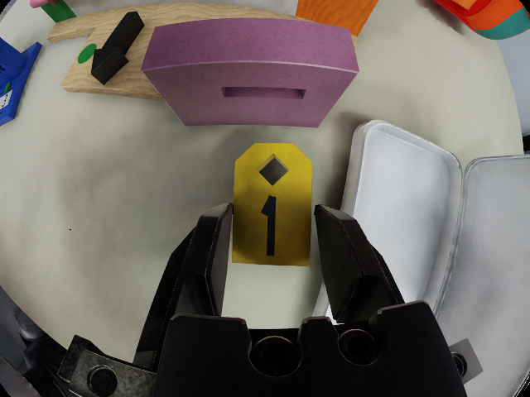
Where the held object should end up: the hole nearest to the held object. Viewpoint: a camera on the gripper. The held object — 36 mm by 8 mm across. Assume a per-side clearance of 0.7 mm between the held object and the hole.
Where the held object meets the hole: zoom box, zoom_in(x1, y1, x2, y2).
zoom_in(110, 60, 410, 360)
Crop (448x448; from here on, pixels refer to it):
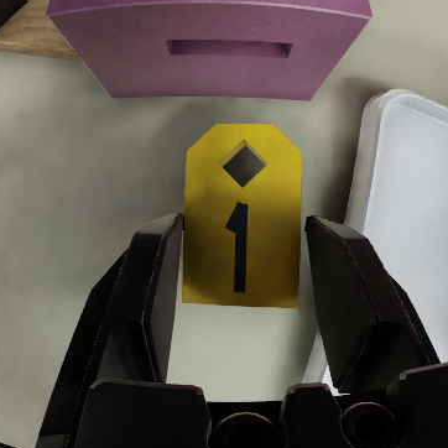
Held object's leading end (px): (244, 126)
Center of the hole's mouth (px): (229, 47)
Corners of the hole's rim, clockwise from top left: (165, 39), (293, 43), (287, 58), (169, 55)
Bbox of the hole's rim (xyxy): [165, 39, 293, 58]
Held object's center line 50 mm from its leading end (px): (240, 282)
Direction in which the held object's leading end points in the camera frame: [0.03, -1.00, 0.07]
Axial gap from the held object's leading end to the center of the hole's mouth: 21 mm
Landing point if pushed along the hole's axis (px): (244, 69)
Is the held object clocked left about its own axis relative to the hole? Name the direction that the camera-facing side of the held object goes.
Yes
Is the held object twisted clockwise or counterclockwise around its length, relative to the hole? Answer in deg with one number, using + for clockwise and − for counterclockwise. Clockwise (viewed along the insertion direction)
-9
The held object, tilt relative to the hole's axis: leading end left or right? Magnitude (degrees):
Right, 1°
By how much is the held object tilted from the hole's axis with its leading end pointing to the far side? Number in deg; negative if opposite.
1
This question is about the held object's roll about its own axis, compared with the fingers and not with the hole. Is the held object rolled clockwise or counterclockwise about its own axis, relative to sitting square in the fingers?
Counterclockwise
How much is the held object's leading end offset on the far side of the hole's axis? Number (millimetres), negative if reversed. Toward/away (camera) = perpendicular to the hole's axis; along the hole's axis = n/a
15
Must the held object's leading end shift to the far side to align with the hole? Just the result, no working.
No
